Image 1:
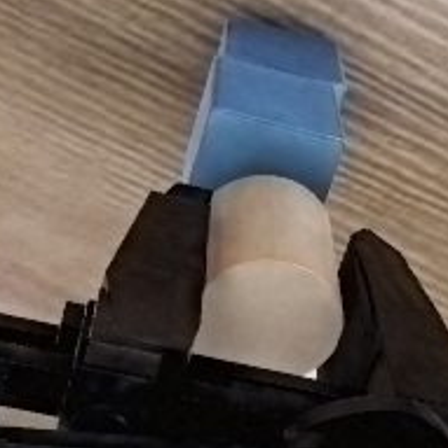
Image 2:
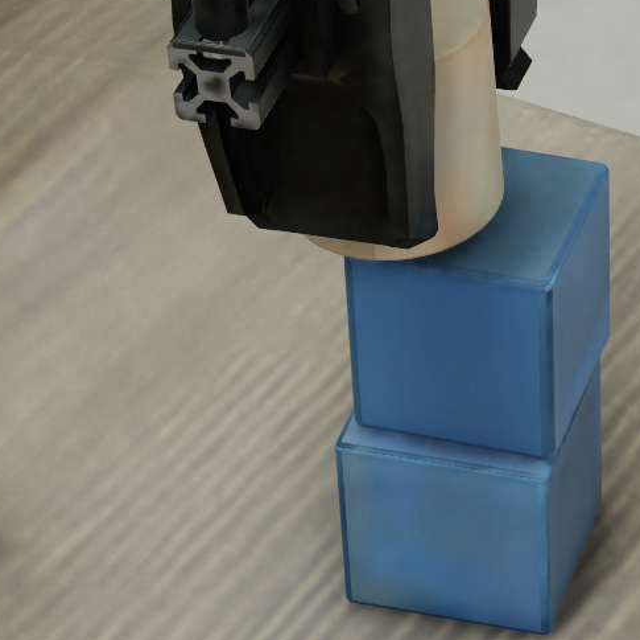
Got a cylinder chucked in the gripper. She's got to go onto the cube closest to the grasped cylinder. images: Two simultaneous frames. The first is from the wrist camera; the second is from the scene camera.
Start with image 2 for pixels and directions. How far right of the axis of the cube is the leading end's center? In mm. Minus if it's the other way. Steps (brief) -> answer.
Leading end at (395, 196), cube at (478, 205)
Gap along the axis ≈ 1.8 mm
Pushed straight on, it lands at (396, 207)
Its miss has a component of 82.2 px left
Scale that way ≈ 7.54 px/mm
Offset = 82.2 / 7.54 = 10.9 mm
=> -10.9
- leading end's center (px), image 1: (262, 231)
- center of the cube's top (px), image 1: (260, 182)
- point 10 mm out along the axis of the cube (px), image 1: (260, 207)
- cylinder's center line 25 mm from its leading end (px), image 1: (265, 308)
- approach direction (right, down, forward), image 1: [0.01, -0.38, 0.92]
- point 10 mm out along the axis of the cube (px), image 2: (476, 143)
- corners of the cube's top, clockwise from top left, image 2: (411, 127), (613, 160), (549, 288), (338, 251)
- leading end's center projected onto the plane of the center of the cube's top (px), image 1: (262, 227)
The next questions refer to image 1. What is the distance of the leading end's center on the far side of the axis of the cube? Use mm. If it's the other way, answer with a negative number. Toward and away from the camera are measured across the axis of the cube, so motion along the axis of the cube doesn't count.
10.9
